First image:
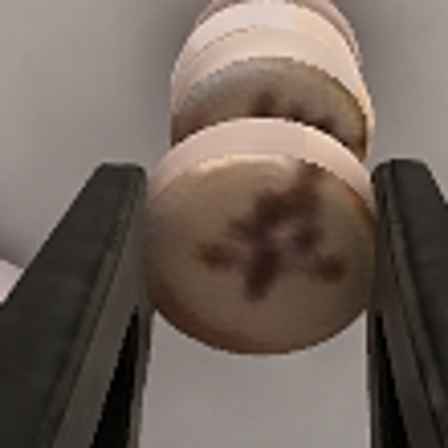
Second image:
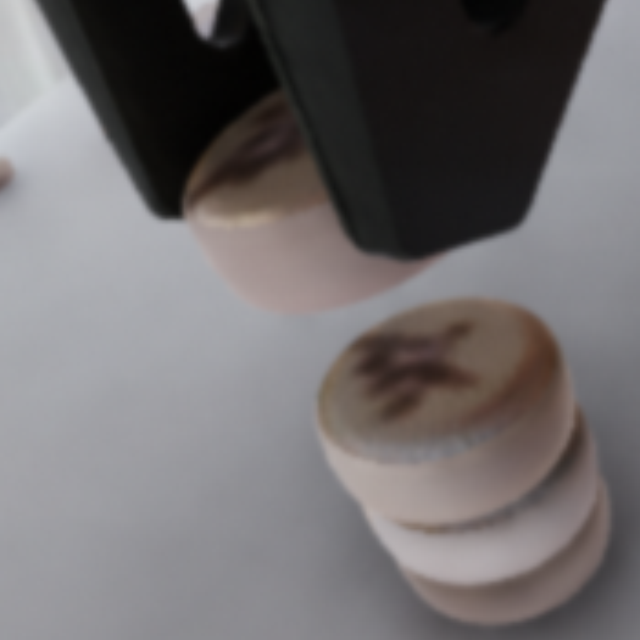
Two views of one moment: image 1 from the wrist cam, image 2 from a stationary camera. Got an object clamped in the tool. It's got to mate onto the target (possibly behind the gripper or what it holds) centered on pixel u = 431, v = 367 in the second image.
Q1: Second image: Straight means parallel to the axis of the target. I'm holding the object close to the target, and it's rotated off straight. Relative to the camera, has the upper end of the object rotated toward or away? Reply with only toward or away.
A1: toward
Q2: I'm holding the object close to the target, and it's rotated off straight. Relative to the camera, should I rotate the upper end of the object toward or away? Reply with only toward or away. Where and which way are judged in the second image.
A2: away
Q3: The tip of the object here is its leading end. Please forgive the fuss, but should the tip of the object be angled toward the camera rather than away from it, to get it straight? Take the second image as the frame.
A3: Yes
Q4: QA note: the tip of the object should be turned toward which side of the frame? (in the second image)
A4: Left
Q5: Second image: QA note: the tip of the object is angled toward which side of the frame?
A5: Right
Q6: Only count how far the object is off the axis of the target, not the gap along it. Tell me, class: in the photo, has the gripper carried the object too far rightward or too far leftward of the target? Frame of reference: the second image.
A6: It has carried it too far leftward.
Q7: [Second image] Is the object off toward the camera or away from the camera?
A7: toward the camera
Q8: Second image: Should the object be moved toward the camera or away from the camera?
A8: away from the camera
